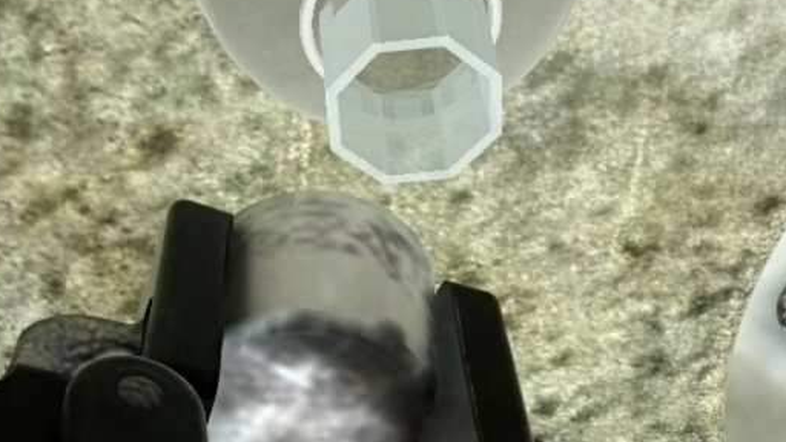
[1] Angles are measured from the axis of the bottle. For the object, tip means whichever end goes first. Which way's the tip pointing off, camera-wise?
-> Away from the camera.
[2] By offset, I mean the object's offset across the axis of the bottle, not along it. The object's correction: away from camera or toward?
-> Toward the camera.
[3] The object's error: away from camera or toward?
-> Away from the camera.
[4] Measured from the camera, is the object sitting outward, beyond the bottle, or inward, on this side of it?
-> Outward
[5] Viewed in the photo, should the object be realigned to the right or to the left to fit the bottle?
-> Right
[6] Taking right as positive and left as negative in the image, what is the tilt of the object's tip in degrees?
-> 4°
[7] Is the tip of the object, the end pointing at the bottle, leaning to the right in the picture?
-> Yes
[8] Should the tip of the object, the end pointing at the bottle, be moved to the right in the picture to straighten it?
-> No
